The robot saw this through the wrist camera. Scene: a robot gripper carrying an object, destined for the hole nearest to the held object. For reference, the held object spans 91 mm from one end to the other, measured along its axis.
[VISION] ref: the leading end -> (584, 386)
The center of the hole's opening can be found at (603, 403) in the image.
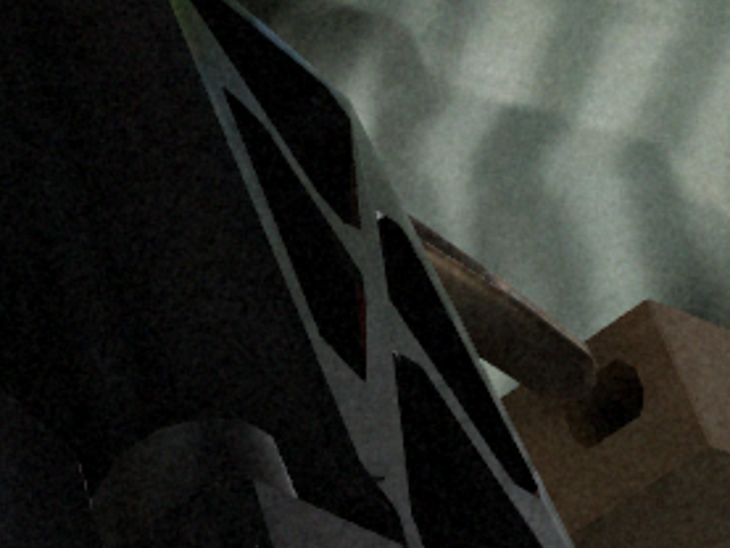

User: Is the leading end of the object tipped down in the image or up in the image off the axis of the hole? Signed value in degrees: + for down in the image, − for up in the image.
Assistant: 13.3

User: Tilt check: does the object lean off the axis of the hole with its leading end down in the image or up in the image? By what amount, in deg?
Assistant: 13.3 degrees down

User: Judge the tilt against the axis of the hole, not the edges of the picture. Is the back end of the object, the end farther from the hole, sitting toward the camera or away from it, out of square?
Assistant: Away from it

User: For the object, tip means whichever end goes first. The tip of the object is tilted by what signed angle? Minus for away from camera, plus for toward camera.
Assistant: +8.9°

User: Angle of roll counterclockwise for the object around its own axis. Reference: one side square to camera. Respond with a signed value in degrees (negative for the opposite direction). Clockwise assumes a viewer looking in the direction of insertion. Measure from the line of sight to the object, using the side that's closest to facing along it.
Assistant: -31.2

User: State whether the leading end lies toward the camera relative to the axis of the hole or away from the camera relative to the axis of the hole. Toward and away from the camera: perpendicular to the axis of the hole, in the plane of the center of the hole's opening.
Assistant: Away

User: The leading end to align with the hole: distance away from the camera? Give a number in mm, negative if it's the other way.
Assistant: -2.0

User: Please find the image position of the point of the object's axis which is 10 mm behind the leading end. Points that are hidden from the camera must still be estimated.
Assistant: (510, 332)

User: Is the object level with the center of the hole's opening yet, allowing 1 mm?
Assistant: Yes

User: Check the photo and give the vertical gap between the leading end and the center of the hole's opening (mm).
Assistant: 0.4

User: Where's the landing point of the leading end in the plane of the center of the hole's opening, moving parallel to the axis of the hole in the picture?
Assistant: (587, 387)
